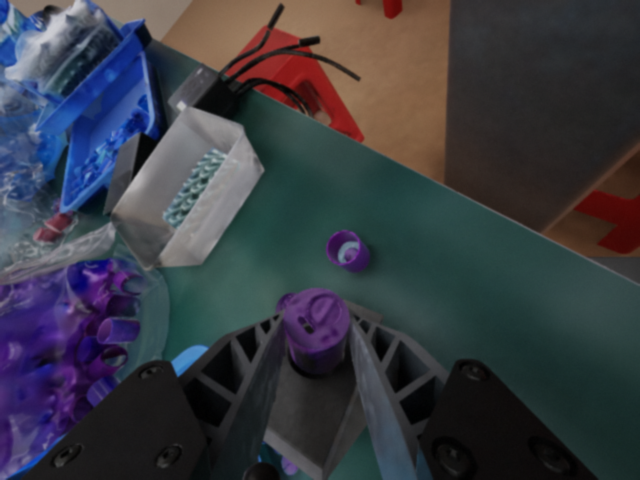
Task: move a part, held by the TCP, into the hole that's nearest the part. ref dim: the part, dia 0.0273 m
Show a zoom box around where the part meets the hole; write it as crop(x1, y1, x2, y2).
crop(240, 270, 390, 420)
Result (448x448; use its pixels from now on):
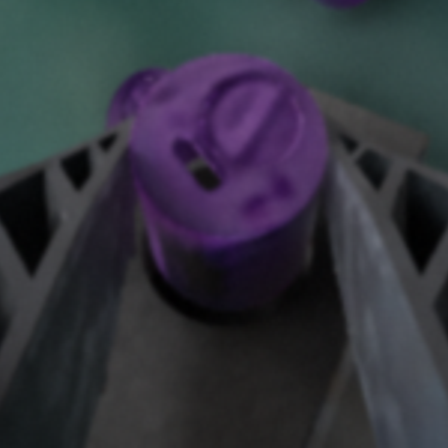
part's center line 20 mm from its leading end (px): (229, 169)
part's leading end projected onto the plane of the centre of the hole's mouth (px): (230, 235)
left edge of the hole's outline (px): (141, 239)
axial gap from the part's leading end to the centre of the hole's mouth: 4.0 mm
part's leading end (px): (230, 221)
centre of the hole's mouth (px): (226, 236)
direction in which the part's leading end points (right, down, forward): [0.00, 0.70, 0.72]

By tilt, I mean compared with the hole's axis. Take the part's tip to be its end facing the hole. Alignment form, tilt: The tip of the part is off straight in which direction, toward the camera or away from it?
The tip is off straight by 11° away from the camera.

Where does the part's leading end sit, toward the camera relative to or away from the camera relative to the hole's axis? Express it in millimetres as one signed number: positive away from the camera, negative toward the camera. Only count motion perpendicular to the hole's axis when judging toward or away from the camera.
0.3
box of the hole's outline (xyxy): [141, 164, 312, 325]
